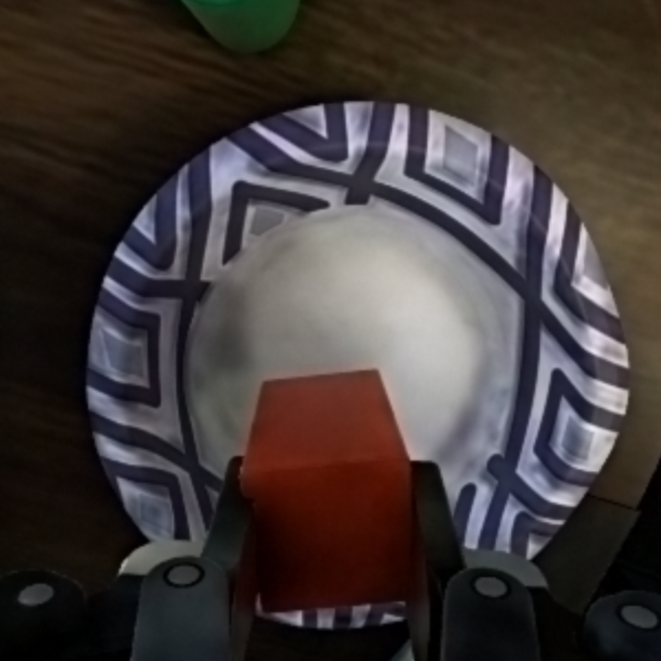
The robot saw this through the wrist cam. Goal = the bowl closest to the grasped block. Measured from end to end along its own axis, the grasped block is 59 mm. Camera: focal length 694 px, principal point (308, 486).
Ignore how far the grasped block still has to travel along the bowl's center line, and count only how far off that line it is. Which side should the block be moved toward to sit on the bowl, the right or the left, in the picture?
right
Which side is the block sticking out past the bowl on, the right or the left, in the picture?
left
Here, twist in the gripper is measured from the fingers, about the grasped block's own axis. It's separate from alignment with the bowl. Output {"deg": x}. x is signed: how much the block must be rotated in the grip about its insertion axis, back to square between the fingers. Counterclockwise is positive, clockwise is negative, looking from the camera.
{"deg": -8}
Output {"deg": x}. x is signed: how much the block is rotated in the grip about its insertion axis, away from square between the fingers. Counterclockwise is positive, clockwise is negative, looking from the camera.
{"deg": 8}
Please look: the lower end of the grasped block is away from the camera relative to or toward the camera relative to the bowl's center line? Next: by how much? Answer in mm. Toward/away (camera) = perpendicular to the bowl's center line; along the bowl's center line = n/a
Toward, 0.4 mm
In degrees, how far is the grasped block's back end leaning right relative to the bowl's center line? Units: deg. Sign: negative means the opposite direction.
1
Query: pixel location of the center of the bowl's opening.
(351, 406)
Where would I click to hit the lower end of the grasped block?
(325, 429)
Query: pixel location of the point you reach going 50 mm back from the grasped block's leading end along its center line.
(330, 517)
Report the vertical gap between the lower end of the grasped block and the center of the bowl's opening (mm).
19.9 mm
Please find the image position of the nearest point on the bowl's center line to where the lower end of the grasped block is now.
(353, 429)
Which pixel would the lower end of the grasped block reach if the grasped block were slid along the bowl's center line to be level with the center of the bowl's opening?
(326, 405)
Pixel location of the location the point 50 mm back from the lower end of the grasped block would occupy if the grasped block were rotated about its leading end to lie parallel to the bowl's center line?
(324, 517)
